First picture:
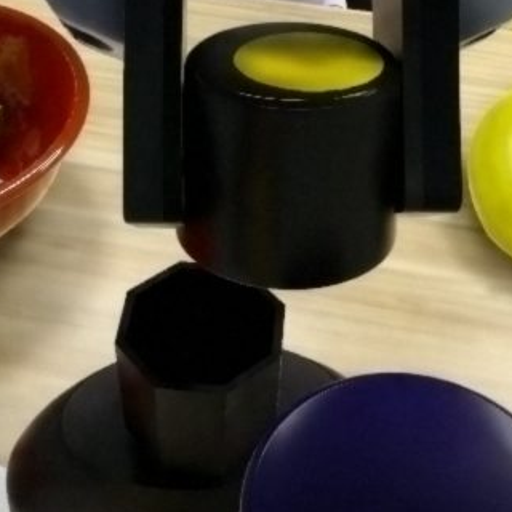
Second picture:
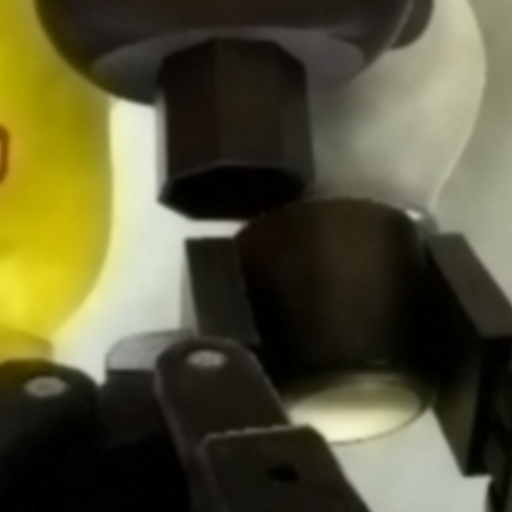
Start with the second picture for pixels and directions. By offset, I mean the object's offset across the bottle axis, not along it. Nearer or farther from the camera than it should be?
nearer

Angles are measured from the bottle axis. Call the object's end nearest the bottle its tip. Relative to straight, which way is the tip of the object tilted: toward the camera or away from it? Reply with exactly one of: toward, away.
away

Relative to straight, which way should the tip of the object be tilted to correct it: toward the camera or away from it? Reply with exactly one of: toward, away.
toward

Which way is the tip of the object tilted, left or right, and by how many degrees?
Left, 2 degrees

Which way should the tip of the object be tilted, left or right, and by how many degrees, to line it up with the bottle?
Right, 2 degrees

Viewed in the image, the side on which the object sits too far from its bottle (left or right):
Right
